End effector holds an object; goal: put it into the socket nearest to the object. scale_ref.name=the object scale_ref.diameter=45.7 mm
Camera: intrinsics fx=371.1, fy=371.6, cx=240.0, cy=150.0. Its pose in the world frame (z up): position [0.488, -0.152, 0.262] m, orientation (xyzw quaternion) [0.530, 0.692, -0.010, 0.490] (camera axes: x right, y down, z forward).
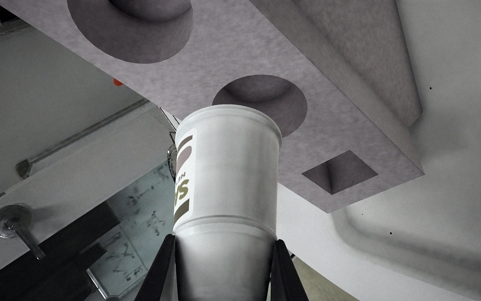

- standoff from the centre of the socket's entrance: 35.4 mm
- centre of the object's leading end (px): (228, 141)
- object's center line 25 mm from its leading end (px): (227, 190)
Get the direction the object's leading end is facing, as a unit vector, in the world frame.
[-0.18, -0.67, -0.72]
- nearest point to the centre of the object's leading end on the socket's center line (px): (261, 165)
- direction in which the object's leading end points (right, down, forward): [0.00, -0.79, 0.61]
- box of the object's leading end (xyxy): [176, 103, 281, 170]
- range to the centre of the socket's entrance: 19.8 cm
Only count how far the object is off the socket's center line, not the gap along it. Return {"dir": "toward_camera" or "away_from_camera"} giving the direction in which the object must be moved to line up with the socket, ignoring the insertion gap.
{"dir": "away_from_camera"}
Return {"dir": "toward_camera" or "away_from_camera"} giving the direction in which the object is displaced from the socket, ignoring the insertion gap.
{"dir": "toward_camera"}
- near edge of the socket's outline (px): (260, 74)
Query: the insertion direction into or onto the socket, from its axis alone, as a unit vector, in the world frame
[-0.16, -0.67, -0.72]
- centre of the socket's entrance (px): (259, 112)
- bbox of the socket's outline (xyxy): [211, 74, 307, 142]
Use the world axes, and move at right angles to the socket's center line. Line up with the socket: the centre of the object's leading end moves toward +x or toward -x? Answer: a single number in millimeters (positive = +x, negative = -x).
18.5
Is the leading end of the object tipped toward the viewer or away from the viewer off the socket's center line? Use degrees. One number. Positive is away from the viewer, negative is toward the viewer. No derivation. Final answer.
-1
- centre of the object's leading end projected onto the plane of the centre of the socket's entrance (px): (230, 86)
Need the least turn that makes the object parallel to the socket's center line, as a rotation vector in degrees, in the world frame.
[0, -1, 1]
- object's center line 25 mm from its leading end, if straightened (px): (227, 189)
